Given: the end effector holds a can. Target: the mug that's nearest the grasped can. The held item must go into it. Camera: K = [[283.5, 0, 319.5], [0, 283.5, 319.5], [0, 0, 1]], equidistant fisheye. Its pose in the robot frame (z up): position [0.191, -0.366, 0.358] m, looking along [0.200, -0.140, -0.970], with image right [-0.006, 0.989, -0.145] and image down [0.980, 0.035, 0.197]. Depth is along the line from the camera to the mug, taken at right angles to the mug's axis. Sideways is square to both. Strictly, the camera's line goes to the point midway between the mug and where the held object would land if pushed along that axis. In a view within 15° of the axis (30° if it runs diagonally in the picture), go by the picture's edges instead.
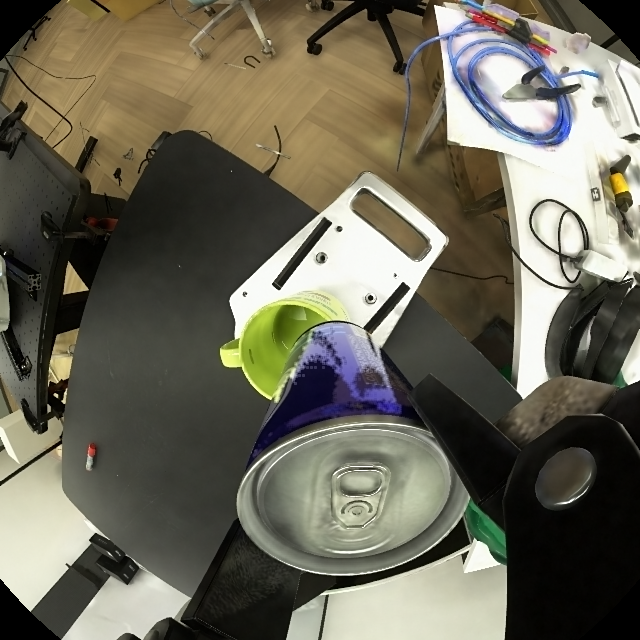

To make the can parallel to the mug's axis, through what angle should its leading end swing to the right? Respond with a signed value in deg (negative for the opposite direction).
+6

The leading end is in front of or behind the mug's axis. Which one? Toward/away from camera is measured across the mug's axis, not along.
In front

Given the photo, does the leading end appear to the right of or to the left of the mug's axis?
Right

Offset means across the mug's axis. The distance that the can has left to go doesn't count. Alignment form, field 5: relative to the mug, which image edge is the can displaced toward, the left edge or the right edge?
Right edge

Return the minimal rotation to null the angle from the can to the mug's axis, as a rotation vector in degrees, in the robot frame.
[8, 2, 0]

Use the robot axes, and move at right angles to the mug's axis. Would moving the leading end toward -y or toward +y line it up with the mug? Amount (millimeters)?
38.8 mm -y

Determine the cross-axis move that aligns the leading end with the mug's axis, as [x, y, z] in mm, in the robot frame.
[14.2, -38.8, 0.0]

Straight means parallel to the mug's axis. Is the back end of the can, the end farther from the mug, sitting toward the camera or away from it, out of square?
Toward the camera

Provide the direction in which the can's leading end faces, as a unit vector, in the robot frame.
[0.04, -0.14, -0.99]

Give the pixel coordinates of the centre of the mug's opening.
(290, 356)

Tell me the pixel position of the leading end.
(335, 367)

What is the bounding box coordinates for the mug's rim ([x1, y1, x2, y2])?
[241, 304, 343, 403]

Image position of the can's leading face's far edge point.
(314, 405)

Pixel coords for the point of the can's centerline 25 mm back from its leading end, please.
(338, 384)

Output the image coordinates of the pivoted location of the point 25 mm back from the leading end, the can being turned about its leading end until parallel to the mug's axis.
(330, 386)

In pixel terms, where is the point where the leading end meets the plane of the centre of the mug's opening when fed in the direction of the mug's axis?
(342, 341)

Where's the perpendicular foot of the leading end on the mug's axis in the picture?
(268, 385)
